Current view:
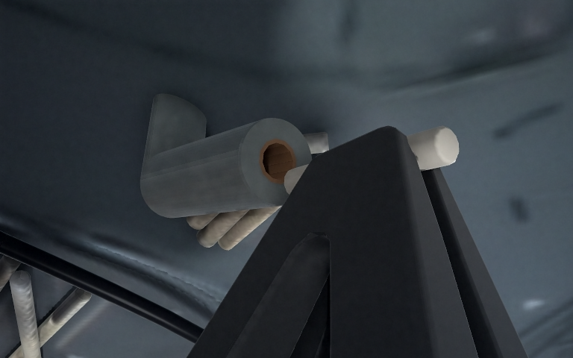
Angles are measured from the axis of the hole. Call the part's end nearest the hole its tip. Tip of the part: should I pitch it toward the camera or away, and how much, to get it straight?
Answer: Away, 3°
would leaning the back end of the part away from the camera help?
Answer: no
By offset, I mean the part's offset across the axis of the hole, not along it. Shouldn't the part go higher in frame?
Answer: Yes
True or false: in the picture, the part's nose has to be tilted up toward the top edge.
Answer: True
